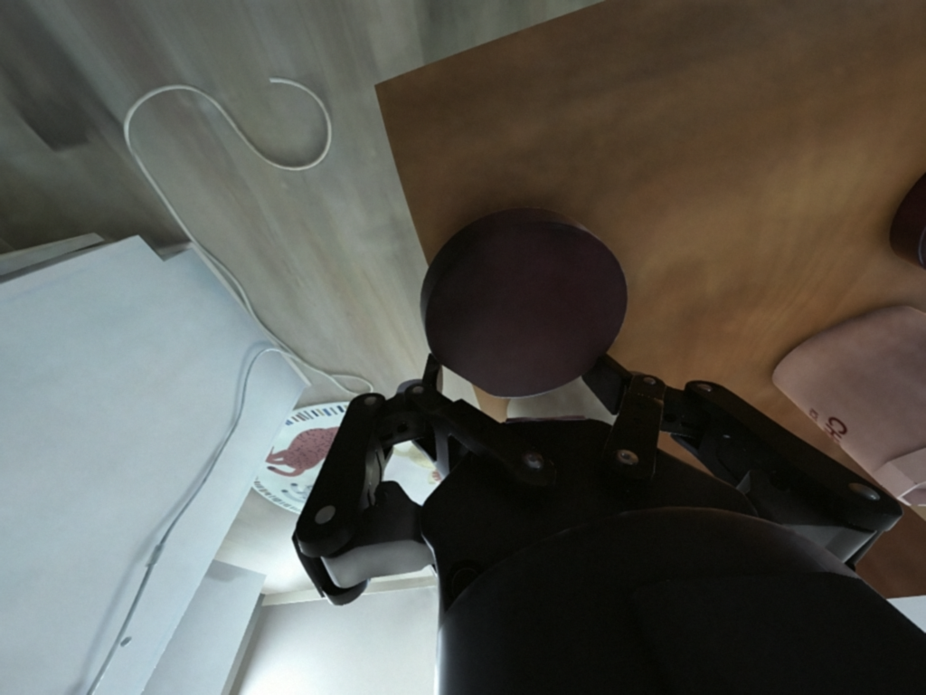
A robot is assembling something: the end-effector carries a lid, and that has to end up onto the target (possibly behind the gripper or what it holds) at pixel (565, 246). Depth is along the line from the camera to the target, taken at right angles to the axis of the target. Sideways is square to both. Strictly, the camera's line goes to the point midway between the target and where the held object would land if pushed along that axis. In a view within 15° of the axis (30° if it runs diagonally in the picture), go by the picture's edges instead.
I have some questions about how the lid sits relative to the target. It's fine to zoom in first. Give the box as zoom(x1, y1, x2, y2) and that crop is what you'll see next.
zoom(310, 30, 850, 570)
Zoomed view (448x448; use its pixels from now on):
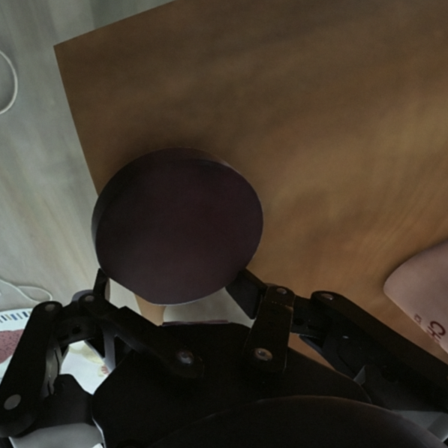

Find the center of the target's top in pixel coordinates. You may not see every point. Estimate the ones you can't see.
[211, 179]

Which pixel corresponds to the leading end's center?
[168, 234]

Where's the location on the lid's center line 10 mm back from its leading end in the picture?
[171, 244]

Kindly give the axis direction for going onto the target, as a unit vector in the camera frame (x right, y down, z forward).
[-0.05, -0.64, 0.77]

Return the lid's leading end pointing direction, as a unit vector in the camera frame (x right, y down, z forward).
[-0.05, -0.67, 0.74]

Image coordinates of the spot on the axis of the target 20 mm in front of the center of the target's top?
[224, 192]

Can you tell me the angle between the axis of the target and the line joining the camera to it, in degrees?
29

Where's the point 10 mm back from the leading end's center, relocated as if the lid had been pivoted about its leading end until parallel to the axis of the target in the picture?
[171, 243]

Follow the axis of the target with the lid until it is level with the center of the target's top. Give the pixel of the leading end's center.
[162, 219]

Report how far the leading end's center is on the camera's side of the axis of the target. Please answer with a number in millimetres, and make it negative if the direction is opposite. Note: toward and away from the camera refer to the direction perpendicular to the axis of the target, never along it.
-5.3

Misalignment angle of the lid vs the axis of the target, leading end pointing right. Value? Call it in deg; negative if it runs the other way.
1
